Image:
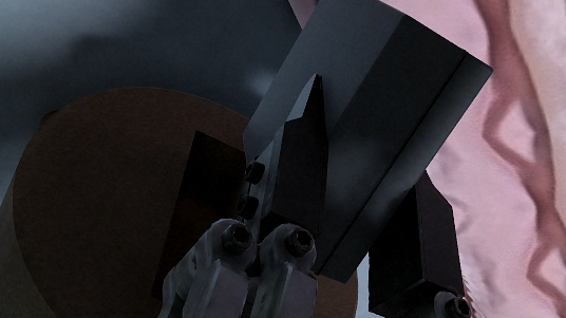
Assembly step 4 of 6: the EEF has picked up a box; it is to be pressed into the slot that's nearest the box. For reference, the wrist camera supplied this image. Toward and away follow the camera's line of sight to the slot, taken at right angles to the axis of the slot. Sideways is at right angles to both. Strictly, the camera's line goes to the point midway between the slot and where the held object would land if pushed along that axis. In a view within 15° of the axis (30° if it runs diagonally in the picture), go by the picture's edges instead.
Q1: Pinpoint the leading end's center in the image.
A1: (284, 196)

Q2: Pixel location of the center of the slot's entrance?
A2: (213, 214)

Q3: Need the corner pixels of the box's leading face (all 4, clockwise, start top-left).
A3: (241, 134), (301, 162), (345, 287), (256, 251)

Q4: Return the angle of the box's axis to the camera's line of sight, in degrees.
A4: 68°

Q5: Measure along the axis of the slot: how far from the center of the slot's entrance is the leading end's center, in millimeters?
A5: 27.4 mm

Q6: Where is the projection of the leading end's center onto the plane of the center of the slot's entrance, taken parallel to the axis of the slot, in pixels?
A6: (244, 242)

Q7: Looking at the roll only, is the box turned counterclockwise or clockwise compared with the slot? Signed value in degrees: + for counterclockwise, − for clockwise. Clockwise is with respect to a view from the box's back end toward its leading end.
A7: 0

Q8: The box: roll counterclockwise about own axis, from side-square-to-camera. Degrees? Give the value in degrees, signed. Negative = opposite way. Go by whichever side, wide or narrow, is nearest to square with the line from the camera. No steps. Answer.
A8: 21

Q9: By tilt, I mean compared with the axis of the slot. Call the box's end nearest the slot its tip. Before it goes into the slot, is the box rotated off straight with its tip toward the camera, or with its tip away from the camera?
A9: It's rotated with its tip toward the camera.

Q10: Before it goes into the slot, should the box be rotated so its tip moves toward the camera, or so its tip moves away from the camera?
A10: It should be rotated so its tip moves away from the camera.
